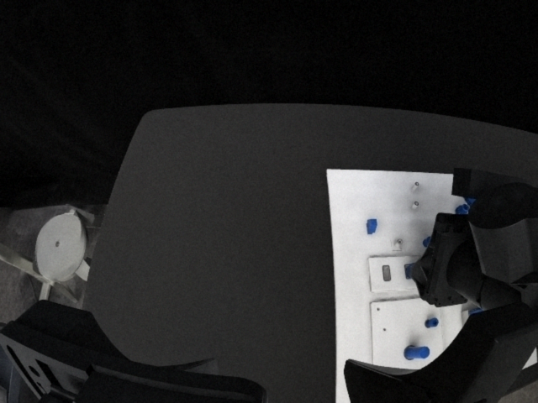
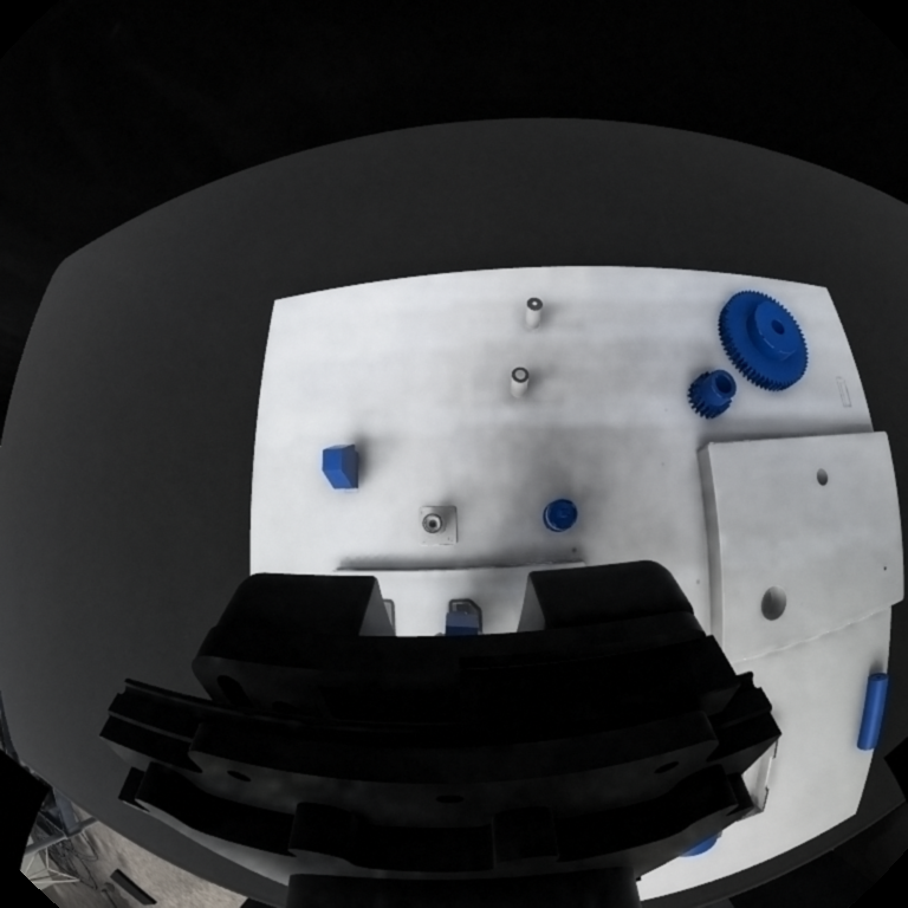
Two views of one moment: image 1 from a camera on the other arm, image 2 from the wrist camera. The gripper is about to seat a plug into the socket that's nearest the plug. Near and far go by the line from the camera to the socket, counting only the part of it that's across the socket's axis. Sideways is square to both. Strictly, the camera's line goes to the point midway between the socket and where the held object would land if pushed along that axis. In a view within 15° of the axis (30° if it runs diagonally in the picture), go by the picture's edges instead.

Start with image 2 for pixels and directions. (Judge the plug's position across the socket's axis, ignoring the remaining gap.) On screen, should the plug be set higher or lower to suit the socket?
higher
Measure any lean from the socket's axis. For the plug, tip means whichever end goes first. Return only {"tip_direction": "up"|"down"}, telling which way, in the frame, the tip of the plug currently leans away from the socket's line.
{"tip_direction": "up"}
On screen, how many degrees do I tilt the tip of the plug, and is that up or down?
10°, down
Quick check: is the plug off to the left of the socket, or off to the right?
It's off to the left.
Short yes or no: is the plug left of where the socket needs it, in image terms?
Yes
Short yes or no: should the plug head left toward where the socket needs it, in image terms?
No
